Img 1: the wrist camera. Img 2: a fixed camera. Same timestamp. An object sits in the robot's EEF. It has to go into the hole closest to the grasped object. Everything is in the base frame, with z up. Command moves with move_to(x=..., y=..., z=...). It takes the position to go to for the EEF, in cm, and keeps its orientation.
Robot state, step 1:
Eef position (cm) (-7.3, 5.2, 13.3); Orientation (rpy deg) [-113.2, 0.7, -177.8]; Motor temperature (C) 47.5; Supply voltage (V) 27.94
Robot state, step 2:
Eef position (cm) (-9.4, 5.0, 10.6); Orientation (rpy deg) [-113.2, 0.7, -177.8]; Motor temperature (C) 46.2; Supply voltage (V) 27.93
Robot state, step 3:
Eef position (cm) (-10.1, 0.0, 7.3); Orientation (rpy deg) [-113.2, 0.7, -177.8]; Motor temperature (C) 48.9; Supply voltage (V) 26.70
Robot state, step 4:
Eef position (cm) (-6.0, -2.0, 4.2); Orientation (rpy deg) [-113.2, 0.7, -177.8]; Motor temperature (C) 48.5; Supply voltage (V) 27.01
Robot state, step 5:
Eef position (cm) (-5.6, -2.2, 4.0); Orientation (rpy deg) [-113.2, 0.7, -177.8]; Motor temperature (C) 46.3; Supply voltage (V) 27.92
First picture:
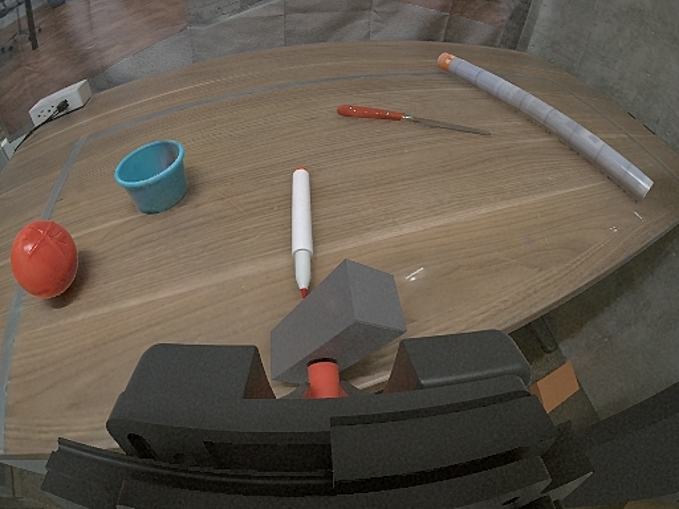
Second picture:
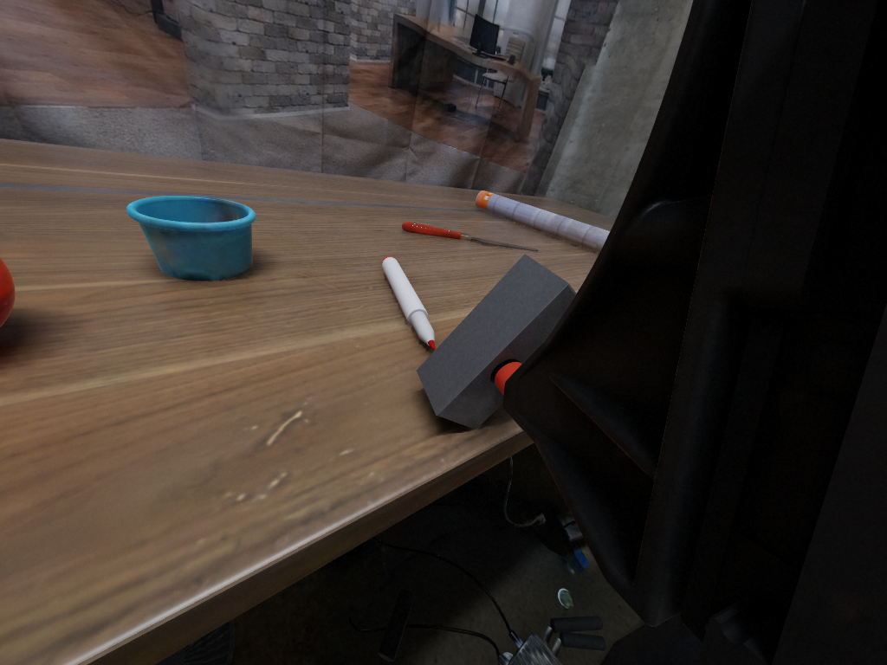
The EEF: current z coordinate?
4.0

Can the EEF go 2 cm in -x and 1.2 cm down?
move_to(x=-7.6, y=-2.2, z=2.8)
